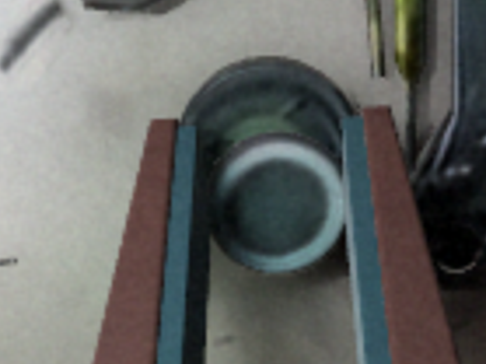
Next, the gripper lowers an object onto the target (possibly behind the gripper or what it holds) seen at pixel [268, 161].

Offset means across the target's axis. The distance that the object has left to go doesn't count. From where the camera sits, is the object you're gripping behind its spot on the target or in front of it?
Behind
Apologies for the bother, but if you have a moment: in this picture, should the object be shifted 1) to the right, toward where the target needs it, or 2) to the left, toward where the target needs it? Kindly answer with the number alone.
2
